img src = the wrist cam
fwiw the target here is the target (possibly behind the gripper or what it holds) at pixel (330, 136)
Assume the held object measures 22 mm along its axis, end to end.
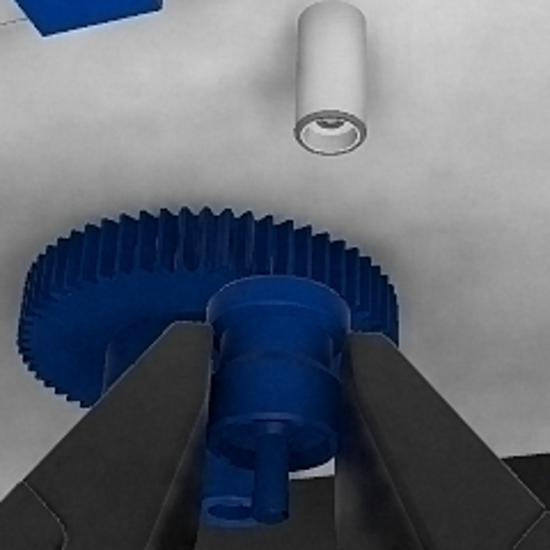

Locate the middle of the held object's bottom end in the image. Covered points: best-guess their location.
(278, 309)

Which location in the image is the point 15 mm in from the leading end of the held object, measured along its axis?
(272, 445)

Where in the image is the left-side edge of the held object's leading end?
(207, 307)

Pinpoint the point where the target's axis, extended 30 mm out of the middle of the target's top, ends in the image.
(327, 370)

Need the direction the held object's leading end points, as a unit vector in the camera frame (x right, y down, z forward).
[0.04, -0.84, 0.54]

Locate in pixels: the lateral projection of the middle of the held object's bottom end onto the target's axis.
(327, 341)

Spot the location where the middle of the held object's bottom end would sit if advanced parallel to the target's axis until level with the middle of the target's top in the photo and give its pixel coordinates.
(285, 99)

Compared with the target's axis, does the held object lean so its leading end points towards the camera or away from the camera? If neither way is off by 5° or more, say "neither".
neither

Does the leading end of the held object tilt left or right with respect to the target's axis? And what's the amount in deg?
0°

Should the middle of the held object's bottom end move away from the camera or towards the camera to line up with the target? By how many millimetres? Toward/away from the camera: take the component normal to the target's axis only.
6.7 mm away

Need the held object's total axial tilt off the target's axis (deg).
1
